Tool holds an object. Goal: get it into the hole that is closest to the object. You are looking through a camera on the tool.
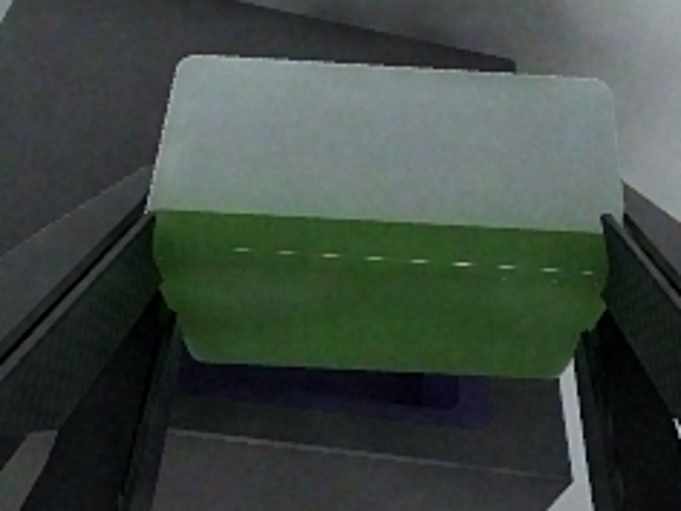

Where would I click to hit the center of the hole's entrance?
[287, 305]
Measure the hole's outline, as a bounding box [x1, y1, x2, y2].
[79, 205, 460, 412]
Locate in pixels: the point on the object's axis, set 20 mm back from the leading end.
[387, 224]
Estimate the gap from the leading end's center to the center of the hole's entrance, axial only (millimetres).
8.8
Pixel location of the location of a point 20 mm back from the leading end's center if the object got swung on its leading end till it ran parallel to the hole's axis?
[419, 198]
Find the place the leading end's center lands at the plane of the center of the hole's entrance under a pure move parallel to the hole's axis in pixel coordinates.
[368, 318]
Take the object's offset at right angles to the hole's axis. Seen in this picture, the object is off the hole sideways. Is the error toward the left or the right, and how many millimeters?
Toward the right, 12.2 mm
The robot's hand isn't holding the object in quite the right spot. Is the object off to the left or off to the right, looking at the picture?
It's off to the right.
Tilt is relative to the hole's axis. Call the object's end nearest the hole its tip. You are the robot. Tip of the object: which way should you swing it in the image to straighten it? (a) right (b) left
b
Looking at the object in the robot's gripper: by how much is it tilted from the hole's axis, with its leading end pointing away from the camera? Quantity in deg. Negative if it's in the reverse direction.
15.7
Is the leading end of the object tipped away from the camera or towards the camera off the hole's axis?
Away
